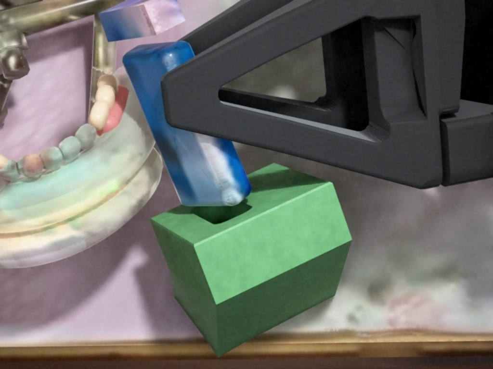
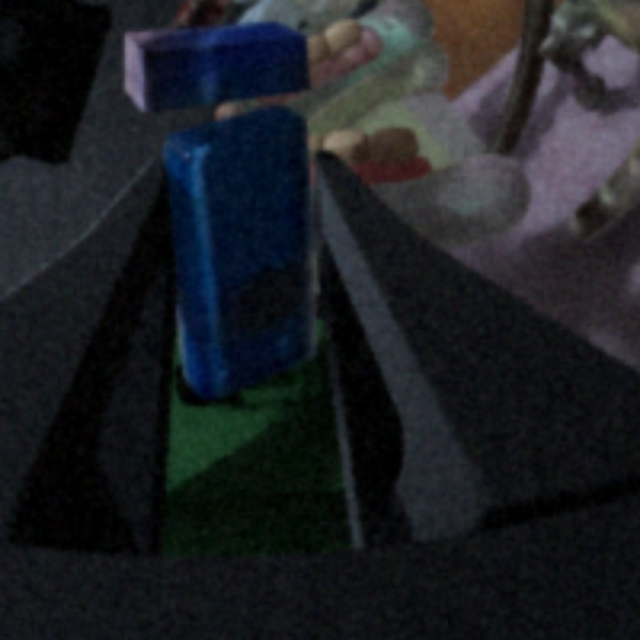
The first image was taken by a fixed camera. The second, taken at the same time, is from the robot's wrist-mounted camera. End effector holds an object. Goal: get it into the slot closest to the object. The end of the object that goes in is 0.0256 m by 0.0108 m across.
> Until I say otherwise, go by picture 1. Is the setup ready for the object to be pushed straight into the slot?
Not yet. Twist the object 24° clockwise, as seen from its back end. Then slide it straight in.

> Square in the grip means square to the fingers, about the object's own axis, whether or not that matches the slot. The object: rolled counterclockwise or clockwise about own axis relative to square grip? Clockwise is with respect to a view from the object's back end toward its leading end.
counterclockwise

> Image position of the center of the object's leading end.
(217, 202)

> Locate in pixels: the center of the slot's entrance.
(220, 209)

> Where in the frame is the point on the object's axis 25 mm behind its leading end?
(187, 127)

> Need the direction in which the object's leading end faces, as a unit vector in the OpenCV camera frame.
[0.35, 0.89, 0.28]

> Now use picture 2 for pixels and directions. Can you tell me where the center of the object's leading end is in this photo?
(249, 371)

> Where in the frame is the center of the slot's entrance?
(248, 378)

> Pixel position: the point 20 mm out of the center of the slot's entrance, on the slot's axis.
(252, 300)

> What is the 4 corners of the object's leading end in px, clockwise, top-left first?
(180, 378), (289, 337), (317, 363), (204, 409)

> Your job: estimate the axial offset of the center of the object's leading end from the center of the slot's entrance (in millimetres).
2.2

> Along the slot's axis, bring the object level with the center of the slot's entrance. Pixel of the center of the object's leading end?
(249, 379)

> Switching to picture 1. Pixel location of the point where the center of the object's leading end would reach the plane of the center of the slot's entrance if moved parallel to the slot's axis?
(220, 209)
